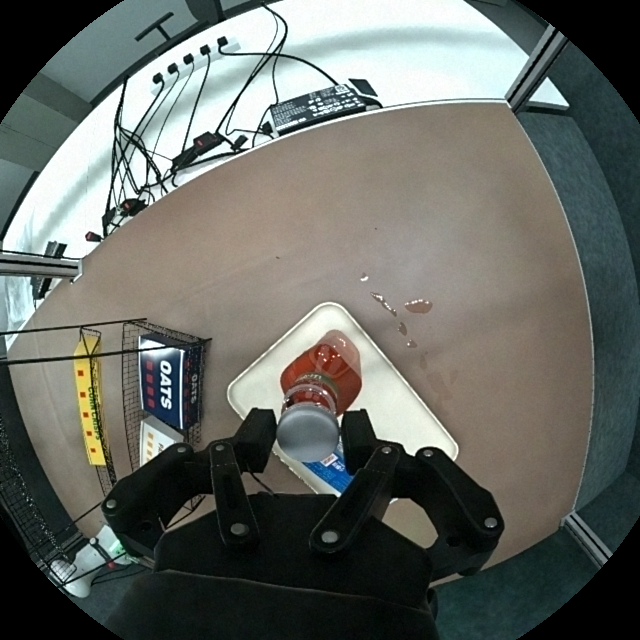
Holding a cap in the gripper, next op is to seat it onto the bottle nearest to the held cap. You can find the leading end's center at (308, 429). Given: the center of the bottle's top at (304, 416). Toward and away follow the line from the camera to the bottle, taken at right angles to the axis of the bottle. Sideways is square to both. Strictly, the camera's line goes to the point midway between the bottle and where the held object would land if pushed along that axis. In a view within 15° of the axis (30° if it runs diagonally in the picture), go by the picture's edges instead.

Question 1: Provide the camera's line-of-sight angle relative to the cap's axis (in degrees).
30°
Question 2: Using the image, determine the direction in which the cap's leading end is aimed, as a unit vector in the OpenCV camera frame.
[0.02, -0.10, 1.00]
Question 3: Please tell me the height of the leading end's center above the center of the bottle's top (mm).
17.0 mm
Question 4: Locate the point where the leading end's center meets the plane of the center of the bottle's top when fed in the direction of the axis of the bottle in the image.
(312, 419)
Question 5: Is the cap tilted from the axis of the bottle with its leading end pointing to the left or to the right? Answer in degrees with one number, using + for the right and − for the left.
-7
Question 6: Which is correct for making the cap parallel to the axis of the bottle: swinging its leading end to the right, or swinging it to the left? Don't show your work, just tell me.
Right
